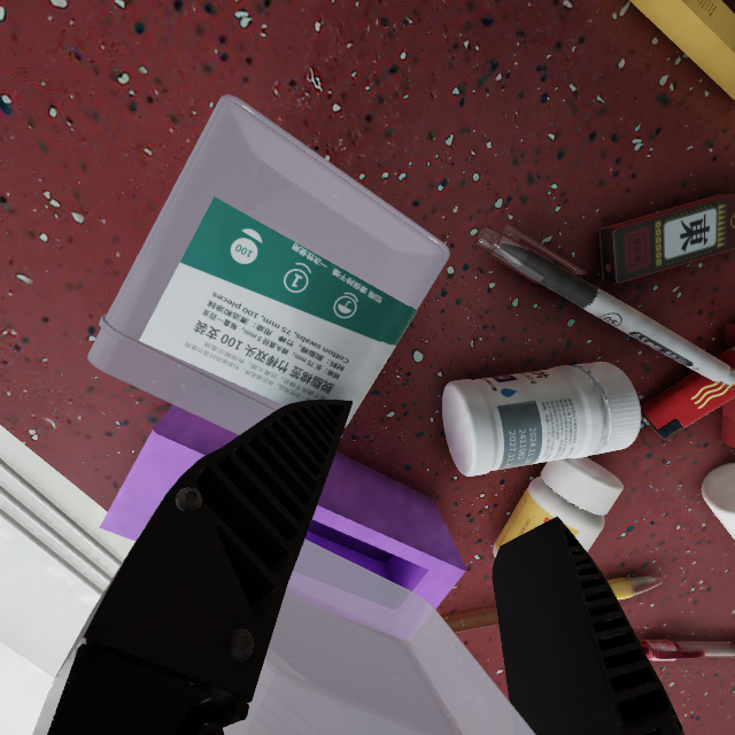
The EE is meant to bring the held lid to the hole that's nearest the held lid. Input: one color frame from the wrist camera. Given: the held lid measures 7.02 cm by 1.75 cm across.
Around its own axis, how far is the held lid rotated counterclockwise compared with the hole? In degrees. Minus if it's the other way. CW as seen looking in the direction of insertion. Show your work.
Across its leading end, its midline runs from (318,606) to (344,558)
Matched to the hole, that would run from (319,606) to (343,557)
So it's rolled about 2° clockwise
Answer: -2
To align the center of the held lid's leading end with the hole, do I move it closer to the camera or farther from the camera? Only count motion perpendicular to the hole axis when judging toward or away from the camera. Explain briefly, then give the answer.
Leading end at (331,582), hole at (332,557)
Gap along the axis ≈ 17.4 mm
Pushed straight in, it lands at (329,545)
Its miss has a component of 12.8 px closer to the camera
Scale that way ≈ 2.16 px/mm
Offset = 12.8 / 2.16 = 5.9 mm
Answer: Farther
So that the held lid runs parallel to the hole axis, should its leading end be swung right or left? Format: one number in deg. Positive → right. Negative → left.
9
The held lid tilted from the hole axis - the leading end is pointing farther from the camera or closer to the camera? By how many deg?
Farther, 19°
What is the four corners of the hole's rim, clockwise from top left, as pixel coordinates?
(255,495), (429,569), (397,611), (224,544)
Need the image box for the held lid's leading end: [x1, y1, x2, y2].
[233, 517, 419, 641]
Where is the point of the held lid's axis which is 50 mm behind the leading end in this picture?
(375,690)
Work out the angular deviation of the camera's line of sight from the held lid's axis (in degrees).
28°
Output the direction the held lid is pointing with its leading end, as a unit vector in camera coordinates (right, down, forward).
[-0.27, 0.02, 0.96]
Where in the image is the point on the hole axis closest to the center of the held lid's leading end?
(334,595)
